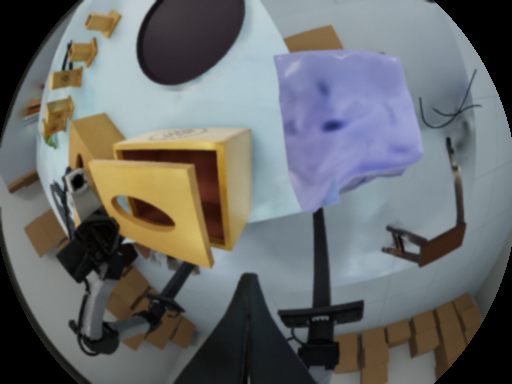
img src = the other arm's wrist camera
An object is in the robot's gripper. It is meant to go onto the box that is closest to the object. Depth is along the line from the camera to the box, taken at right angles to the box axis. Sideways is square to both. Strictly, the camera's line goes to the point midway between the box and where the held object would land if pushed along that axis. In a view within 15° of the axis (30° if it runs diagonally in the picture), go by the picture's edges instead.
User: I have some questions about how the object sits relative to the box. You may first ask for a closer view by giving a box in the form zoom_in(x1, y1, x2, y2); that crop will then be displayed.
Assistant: zoom_in(40, 100, 260, 320)
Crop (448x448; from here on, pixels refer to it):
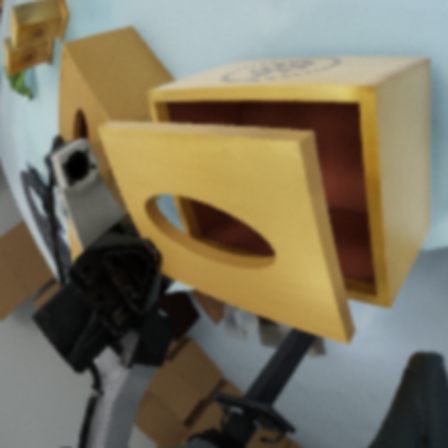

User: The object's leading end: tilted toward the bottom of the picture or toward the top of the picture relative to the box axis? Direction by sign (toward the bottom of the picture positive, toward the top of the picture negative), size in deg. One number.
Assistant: -4
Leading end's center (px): (211, 221)
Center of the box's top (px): (248, 194)
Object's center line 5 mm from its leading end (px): (204, 227)
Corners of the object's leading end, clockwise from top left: (109, 120), (315, 130), (356, 330), (168, 264)
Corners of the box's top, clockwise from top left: (146, 90), (375, 85), (390, 310), (191, 250)
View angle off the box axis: 52 degrees
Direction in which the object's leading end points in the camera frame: [0.23, -0.50, 0.83]
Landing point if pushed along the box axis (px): (248, 193)
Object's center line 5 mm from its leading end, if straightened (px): (204, 226)
